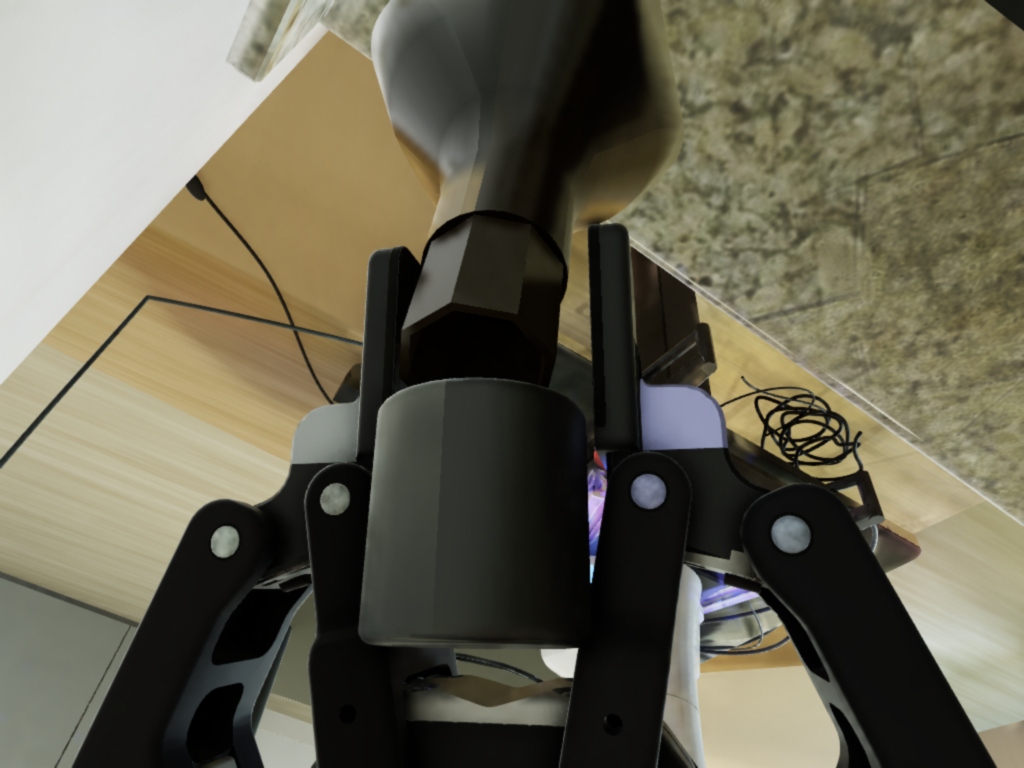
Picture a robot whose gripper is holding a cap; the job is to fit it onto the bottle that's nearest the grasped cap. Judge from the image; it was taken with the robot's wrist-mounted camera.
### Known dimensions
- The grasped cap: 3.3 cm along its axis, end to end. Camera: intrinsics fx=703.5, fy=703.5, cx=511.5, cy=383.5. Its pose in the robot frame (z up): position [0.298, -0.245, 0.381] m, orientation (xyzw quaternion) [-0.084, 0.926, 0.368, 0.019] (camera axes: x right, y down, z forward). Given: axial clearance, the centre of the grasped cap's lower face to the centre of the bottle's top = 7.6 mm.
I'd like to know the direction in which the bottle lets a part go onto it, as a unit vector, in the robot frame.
[0.00, 0.00, -1.00]
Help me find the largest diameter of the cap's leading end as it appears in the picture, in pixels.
206 px
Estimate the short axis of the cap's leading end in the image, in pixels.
70 px
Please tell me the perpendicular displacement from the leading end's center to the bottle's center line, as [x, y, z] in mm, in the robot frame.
[2.4, -1.9, 0.0]
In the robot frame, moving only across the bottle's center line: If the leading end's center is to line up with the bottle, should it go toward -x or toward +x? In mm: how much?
+x, 2 mm
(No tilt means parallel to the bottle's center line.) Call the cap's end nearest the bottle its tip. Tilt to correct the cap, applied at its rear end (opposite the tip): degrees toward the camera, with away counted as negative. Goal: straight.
24.1°
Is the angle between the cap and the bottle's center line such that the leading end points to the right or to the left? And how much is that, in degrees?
left, 8.3 degrees
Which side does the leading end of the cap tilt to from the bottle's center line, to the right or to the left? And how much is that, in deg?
left, 8.3 degrees
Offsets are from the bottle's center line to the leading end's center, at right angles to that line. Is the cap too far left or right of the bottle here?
right
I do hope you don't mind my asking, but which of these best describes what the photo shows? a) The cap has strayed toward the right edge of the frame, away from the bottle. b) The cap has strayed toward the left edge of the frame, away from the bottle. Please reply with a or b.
a
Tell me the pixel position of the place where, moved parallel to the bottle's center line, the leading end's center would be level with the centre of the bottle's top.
[488, 379]
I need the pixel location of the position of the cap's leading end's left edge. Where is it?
[378, 407]
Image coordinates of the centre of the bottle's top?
[474, 367]
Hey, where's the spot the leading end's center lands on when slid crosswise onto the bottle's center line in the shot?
[468, 401]
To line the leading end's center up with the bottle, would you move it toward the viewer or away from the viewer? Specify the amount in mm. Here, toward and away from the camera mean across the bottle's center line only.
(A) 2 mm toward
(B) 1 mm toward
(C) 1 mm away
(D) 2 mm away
A
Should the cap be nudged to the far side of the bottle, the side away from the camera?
No
